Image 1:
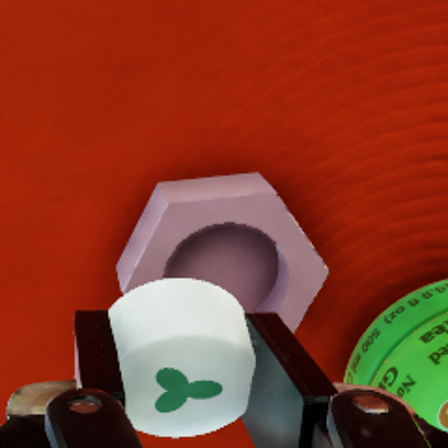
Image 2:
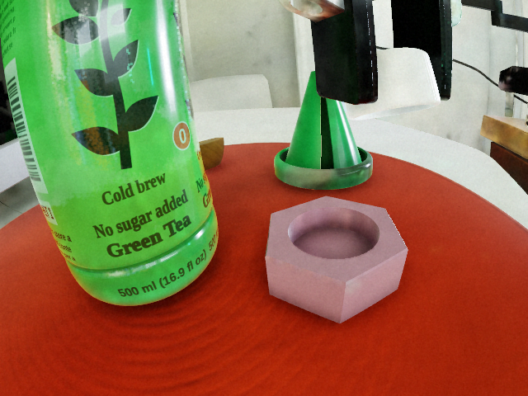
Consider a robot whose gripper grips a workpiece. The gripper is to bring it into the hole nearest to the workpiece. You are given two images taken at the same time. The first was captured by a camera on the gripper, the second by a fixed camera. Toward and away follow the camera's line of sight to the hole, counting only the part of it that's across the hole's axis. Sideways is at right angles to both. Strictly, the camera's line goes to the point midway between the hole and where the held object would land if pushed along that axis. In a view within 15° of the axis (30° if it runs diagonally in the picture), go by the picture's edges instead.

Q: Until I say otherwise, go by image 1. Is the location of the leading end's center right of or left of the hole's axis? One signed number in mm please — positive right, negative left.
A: -15.5
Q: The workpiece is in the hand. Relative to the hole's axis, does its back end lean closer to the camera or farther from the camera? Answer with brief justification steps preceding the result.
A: Leading end at (172, 330)
10 mm back along its center line: (178, 366)
If it were straight, that would be at (179, 352)
The difference has a component of 13.8 px farther from the camera
At about 4.54 px/mm, that's 13.8 / 4.54 = 3.0 mm
Its back end leans asin(3.0 / 10) = 17° that way, so its leading end points closer to the camera
So: farther
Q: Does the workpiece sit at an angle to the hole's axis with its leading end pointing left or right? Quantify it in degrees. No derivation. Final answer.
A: 7° right
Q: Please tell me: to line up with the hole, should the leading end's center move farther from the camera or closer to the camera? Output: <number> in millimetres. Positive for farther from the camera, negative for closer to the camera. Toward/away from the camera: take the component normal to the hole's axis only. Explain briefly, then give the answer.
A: Image 1: leading end at (172, 330), hole at (225, 282)
Image 2: leading end at (394, 112), hole at (334, 229)
Let g be the gap along the axis, d the offset away from image 1's camera, and s the offset to the right in image 1
s ≈ -15.5 mm
In image 1 it looks 4.1 mm out along the axis: 0.42 g + 0.9 d + 0.08 s = 4.1
In image 2 it looks 36.3 mm out along the axis: 0.83 g + 0.3 d - 0.46 s = 36.3
Solving: g = 39.7 mm, d = -12.6 mm
So: 12.6
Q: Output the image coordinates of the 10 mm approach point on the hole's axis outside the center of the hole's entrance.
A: (233, 297)
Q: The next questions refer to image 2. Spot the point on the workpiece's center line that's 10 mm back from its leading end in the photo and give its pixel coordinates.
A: (387, 81)
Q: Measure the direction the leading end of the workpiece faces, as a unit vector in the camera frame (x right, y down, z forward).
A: [0.21, 0.97, 0.14]
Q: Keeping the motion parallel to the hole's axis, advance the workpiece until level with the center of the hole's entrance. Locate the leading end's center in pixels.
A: (385, 221)
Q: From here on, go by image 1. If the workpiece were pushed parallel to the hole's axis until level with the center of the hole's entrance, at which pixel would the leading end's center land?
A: (150, 263)
